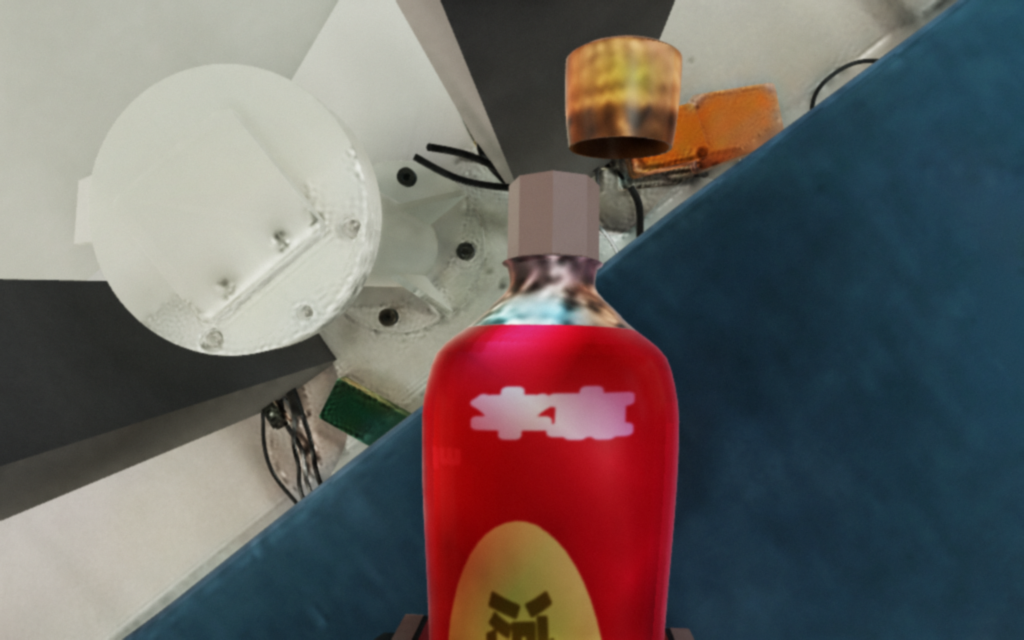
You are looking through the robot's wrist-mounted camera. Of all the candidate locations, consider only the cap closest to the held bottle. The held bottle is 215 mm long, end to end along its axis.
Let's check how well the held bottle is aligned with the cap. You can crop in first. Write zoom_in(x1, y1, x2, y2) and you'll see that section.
zoom_in(360, 100, 760, 500)
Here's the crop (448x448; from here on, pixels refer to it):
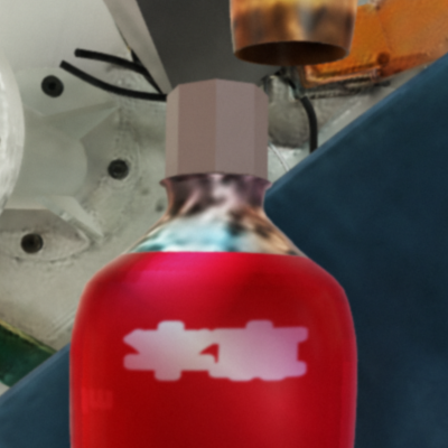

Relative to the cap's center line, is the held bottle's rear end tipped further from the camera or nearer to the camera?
Nearer

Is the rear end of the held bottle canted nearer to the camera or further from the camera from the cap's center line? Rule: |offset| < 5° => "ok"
Nearer

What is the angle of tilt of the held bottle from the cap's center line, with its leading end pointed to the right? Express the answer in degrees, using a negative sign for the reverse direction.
-1

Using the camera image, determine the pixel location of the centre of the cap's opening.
[291, 54]

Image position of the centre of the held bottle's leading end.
[217, 95]

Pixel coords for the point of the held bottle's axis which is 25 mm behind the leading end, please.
[215, 195]

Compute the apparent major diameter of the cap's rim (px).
109

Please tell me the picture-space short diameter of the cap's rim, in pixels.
24

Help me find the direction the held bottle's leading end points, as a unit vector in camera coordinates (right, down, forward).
[0.02, -0.99, 0.10]

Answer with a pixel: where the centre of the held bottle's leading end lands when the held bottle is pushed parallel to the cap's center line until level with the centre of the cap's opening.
[218, 54]

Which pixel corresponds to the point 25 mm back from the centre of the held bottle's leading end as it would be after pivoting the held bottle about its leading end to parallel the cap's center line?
[213, 197]

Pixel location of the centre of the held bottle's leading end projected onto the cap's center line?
[289, 96]

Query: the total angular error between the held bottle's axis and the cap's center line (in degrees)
9
